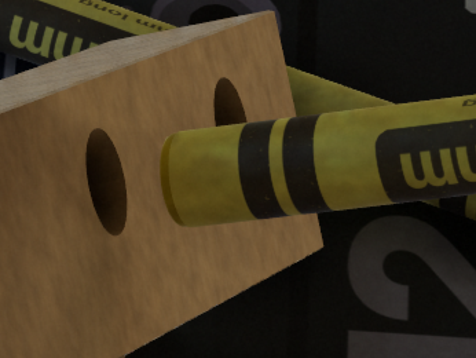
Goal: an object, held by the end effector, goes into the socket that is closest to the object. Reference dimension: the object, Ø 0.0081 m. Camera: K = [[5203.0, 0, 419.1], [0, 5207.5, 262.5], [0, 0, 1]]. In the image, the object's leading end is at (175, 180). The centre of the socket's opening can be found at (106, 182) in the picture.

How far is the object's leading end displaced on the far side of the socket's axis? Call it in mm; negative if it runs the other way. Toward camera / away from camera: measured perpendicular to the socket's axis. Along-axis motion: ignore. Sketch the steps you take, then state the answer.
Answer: Leading end at (175, 180), socket at (106, 182)
Gap along the axis ≈ 6.0 mm
Pushed straight in, it lands at (108, 193)
Its miss has a component of 0.2 px further from the camera
Scale that way ≈ 3.99 px/mm
Offset = 0.2 / 3.99 = 0.1 mm
So: 0.1
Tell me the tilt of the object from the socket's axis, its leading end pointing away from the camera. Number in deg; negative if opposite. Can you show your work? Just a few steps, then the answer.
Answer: If it were straight, the object would be seen about 71° from end-on
It's seen about 70° from end-on
Its rear end leans 71 - 70 = 1° nearer to the camera, so its leading end points further from the camera
So: 1
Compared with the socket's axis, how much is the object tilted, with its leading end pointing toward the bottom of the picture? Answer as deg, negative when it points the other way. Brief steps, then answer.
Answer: Leading end at (175, 180)
20 mm back along its center line: (401, 153)
If it were straight, that would be at (400, 138)
The difference has a component of 14.3 px toward the bottom of the picture
At about 12.12 px/mm, that's 14.3 / 12.12 = 1.2 mm
Its rear end leans asin(1.2 / 20) = 3° that way, so its leading end points toward the top of the picture
So: -3
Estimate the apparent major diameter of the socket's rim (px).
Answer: 110 px
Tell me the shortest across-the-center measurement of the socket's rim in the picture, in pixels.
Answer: 37 px
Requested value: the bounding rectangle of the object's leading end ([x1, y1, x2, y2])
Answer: [157, 132, 193, 228]
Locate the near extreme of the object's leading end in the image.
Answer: (158, 183)
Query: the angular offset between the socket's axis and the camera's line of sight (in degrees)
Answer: 70°
